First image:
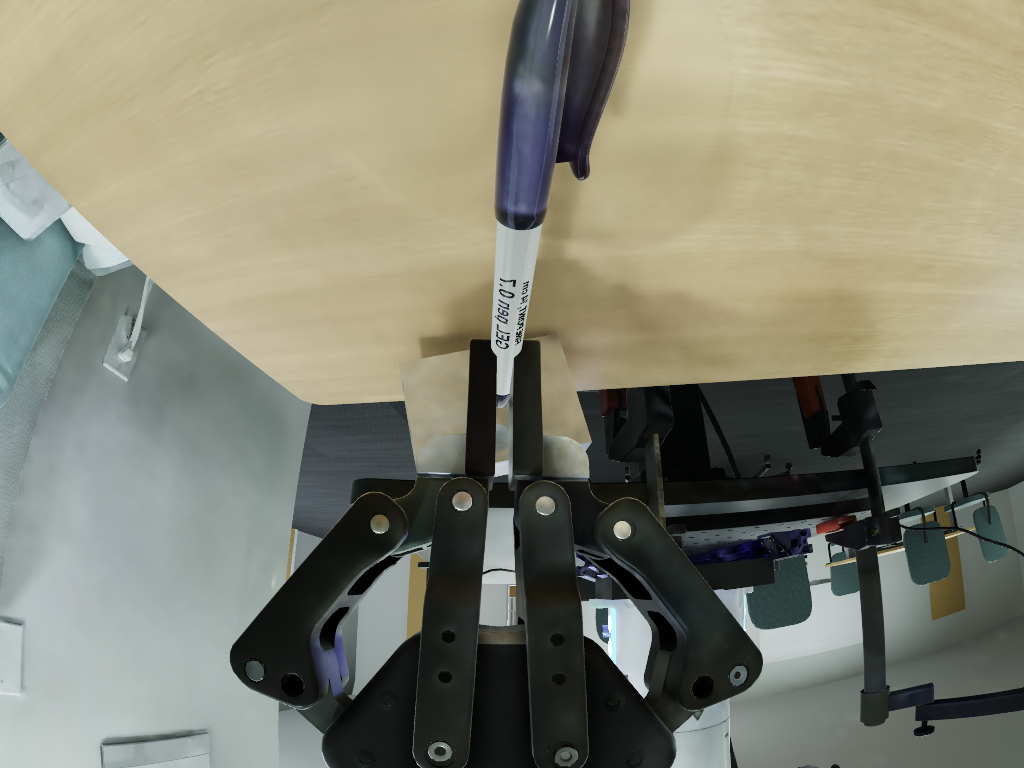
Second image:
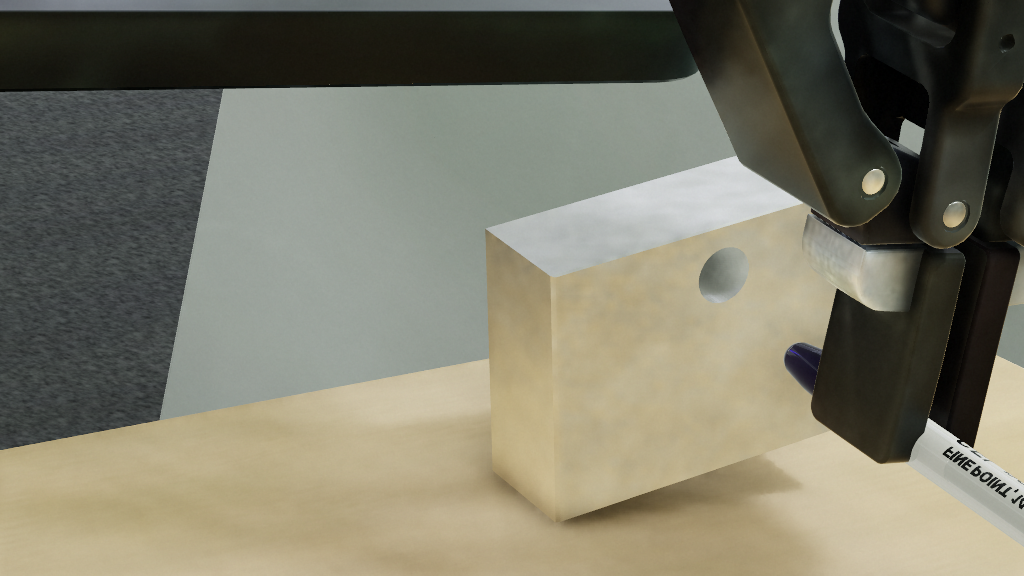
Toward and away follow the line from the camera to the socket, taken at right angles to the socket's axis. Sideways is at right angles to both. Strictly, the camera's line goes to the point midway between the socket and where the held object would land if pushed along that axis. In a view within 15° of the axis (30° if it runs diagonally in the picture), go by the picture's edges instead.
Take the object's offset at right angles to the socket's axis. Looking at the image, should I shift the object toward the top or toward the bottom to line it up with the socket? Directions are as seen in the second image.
Shift it toward the top of the image.
